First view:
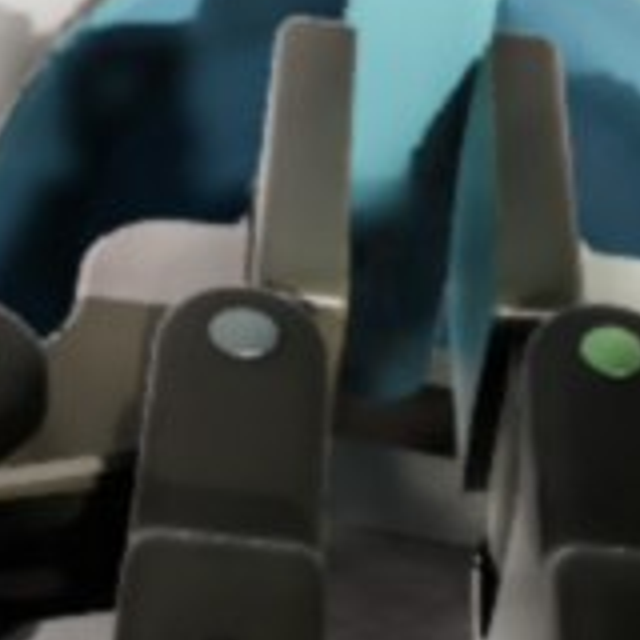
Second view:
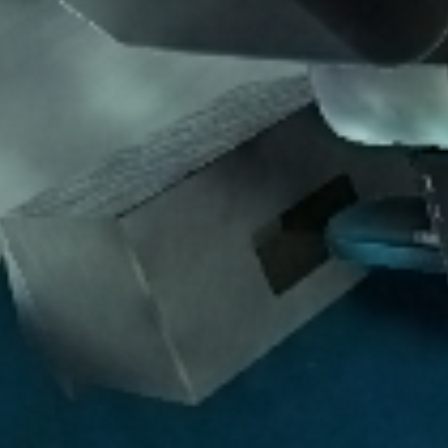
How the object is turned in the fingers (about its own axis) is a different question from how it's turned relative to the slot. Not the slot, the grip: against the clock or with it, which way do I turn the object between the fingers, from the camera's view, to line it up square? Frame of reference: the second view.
against
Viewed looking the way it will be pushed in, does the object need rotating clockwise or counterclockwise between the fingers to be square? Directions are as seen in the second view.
counterclockwise
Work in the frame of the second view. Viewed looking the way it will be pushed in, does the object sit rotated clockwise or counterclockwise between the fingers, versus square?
clockwise
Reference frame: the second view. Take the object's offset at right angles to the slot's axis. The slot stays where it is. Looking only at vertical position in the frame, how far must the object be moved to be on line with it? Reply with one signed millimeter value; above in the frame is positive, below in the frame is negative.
-1 mm
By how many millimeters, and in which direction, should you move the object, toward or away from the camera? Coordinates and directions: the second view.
2 mm toward the camera
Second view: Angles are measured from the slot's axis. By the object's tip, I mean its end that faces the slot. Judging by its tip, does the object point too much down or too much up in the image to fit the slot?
up
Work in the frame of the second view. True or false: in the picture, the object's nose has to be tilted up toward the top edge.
False
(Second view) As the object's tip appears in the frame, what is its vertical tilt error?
Tip tilted up
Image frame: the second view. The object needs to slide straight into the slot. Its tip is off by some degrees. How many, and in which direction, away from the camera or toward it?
3 degrees, toward the camera.
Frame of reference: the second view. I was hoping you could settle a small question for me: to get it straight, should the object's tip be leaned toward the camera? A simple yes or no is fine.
No
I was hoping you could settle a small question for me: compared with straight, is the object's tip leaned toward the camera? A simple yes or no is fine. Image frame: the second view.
Yes
